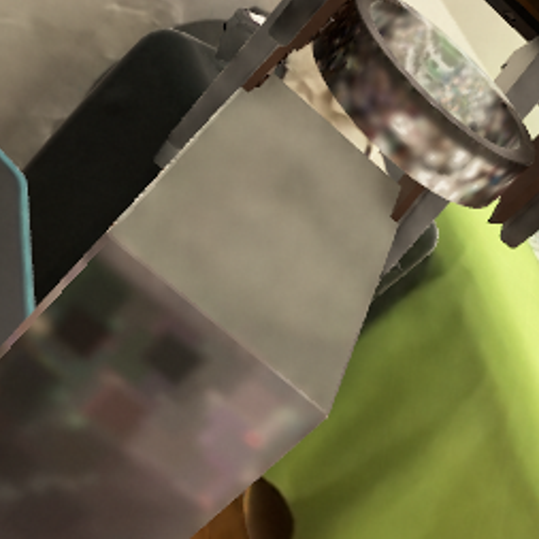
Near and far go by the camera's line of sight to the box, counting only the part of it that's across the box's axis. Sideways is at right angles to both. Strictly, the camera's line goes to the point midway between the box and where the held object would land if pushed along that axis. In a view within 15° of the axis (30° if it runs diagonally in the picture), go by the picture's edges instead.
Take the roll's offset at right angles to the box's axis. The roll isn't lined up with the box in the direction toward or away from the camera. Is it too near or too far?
Too near

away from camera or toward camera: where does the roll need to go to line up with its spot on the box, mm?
away from camera, 6 mm

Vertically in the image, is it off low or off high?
Low

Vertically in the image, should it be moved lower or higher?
Higher
